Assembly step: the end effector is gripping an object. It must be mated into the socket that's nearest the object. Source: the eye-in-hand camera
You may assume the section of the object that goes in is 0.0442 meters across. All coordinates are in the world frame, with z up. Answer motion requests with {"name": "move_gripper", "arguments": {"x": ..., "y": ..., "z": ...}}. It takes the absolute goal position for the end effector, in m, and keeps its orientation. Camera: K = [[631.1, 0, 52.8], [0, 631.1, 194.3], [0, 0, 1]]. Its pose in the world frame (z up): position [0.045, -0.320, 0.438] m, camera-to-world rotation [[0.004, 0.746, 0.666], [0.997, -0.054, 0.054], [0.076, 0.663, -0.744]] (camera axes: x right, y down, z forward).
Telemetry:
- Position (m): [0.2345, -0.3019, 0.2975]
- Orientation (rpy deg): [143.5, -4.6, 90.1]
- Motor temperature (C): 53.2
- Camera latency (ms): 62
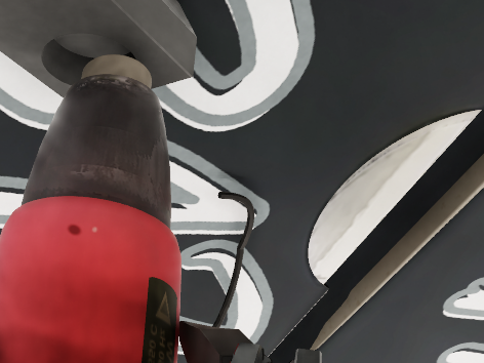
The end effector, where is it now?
[0.2345, -0.3019, 0.2975]
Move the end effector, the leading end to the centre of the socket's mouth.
{"name": "move_gripper", "arguments": {"x": 0.2358, "y": -0.3129, "z": 0.2822}}
